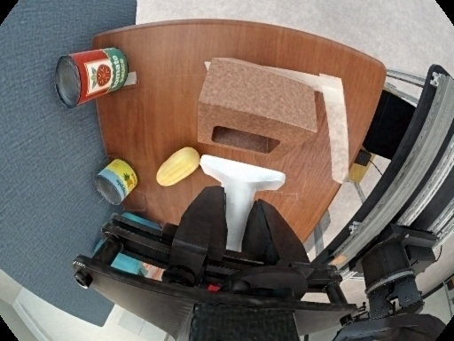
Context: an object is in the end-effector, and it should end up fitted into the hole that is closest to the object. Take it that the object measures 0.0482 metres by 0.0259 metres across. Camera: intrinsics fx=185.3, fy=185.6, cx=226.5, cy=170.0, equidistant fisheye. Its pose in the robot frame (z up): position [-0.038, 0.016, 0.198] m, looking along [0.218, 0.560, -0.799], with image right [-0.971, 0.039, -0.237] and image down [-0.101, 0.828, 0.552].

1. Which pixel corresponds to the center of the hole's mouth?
[244, 140]
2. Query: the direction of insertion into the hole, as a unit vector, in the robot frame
[0.00, -0.63, -0.78]
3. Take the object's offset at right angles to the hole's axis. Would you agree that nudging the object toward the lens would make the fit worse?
Yes
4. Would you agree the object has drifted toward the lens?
Yes
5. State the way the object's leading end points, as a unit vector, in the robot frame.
[-0.09, -0.61, -0.79]
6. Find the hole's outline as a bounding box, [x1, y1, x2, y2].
[210, 124, 282, 154]
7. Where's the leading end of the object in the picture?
[242, 169]
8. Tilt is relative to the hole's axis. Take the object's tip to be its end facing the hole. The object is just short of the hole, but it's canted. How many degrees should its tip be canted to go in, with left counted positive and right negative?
+5°
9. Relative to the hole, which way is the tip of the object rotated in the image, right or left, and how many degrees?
Right, 5 degrees
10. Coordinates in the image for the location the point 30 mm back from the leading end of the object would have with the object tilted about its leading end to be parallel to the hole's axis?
[235, 220]
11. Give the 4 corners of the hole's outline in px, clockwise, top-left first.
[213, 124], [282, 140], [268, 154], [210, 141]
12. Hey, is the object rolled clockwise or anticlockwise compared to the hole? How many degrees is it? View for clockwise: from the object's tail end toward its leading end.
Anticlockwise, 11 deg
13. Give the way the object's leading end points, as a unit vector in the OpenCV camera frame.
[0.25, -0.93, 0.27]
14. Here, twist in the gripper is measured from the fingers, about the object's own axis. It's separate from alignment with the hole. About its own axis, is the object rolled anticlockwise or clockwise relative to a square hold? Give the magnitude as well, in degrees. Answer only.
Anticlockwise, 12 deg
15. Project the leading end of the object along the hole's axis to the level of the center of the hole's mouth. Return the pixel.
[249, 122]
